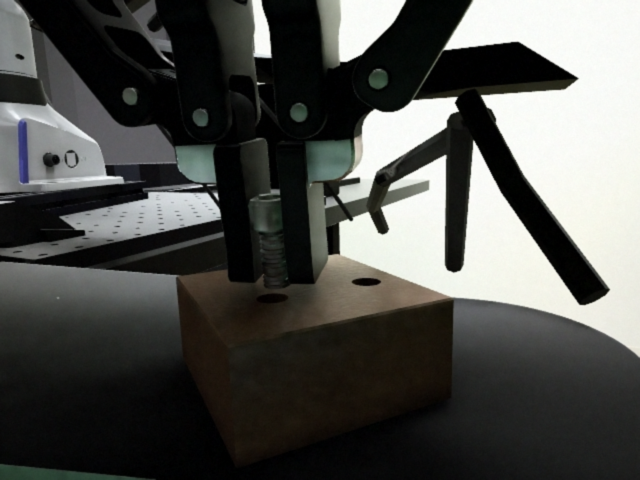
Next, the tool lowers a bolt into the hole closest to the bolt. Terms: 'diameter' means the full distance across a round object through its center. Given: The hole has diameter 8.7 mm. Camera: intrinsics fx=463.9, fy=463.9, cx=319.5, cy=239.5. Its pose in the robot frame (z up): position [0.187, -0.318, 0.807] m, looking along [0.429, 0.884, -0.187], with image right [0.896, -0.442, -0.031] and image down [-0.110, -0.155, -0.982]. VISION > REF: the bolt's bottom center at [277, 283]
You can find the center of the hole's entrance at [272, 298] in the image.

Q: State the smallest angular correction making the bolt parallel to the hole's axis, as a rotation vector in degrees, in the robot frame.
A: [-5, 4, 0]
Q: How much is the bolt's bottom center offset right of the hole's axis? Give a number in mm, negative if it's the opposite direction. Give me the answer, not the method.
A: 2
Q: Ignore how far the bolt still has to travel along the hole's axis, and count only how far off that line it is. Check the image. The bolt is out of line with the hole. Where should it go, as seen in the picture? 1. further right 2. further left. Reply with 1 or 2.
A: 2
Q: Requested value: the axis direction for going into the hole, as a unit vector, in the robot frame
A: [0.00, 0.00, -1.00]
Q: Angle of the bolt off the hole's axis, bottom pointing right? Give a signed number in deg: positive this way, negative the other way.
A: 2
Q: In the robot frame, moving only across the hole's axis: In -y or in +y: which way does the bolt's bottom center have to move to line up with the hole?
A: -y
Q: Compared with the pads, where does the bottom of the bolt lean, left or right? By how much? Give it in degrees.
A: 0°
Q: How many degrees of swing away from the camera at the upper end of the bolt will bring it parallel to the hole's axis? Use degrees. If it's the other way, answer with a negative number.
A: 6
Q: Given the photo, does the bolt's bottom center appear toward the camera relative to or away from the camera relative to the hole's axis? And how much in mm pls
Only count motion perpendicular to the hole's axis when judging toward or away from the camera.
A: away, 5 mm
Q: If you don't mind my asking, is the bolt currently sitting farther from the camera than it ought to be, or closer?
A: farther
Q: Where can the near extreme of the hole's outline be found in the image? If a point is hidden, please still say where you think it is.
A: [272, 303]
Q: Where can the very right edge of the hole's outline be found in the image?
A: [288, 297]
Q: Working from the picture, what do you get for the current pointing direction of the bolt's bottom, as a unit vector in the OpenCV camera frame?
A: [0.06, 0.95, 0.29]
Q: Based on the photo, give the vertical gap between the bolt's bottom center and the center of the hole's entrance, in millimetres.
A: 3 mm
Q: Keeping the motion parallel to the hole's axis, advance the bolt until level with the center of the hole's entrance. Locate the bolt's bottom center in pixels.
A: [277, 292]
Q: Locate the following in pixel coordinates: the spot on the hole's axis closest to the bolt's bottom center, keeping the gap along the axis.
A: [271, 288]
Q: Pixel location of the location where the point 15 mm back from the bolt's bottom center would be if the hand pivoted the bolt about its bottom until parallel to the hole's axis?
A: [274, 231]
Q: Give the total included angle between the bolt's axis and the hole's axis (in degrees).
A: 6°
